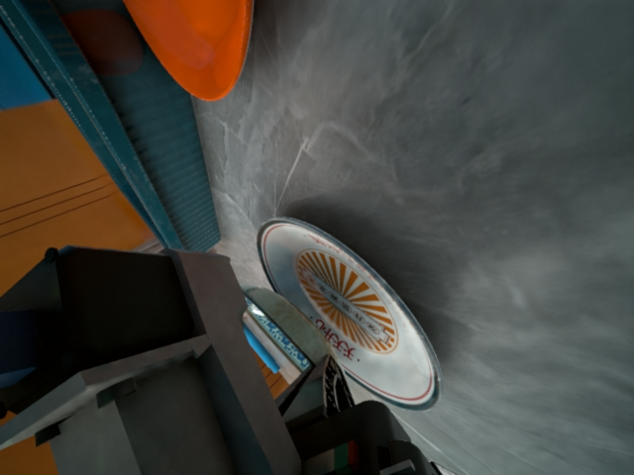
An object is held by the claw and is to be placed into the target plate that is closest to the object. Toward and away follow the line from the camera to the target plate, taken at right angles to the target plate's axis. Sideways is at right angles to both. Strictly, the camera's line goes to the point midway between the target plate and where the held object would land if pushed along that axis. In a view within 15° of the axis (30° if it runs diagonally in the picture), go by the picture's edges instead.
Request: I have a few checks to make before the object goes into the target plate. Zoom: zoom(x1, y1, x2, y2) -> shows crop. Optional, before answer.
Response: zoom(200, 130, 540, 470)
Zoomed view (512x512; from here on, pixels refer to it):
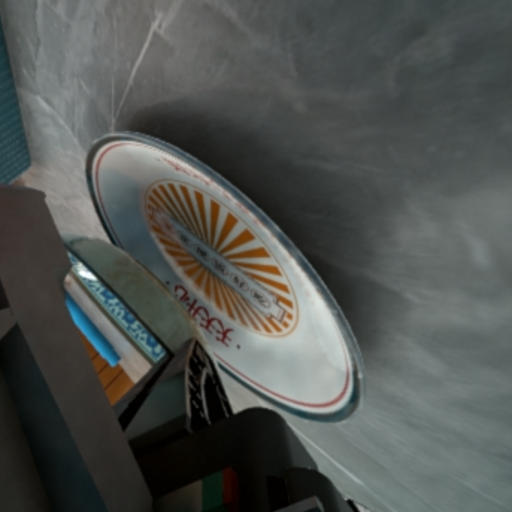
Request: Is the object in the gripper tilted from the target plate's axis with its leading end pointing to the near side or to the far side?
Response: near side
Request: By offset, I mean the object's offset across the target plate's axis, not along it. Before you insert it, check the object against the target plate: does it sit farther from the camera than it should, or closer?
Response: Farther
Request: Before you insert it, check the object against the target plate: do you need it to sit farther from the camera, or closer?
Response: Closer
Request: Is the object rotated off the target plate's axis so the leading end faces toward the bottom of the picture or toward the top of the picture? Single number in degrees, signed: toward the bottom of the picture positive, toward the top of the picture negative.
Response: -3
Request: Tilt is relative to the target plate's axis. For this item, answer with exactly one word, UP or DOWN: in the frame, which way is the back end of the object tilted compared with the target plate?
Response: DOWN
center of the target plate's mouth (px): [189, 280]
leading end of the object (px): [155, 294]
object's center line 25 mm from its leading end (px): [125, 327]
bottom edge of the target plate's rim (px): [315, 419]
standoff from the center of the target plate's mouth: 10 mm
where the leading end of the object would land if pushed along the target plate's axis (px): [167, 283]
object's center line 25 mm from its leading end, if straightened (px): [123, 325]
